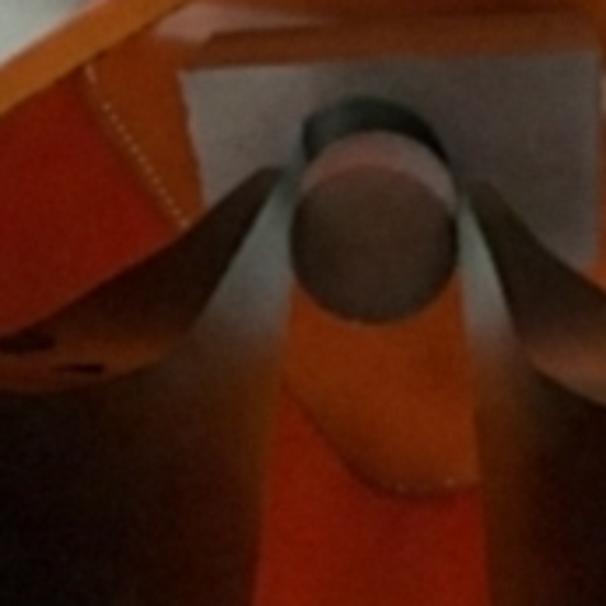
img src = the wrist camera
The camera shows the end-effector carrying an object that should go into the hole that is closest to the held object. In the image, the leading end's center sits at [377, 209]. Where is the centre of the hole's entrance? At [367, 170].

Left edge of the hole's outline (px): [289, 147]
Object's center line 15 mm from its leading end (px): [373, 238]
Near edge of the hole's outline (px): [388, 99]
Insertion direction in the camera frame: [0.11, -0.48, 0.87]
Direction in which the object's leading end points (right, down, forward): [0.01, -0.29, 0.96]
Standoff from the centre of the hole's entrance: 5.1 mm
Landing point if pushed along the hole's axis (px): [380, 196]
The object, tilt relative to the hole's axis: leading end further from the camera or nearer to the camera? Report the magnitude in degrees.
13° further
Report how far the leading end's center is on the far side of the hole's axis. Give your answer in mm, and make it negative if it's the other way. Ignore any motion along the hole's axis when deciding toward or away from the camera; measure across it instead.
4.1
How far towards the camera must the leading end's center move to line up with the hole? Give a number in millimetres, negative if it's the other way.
4.1
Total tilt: 13°
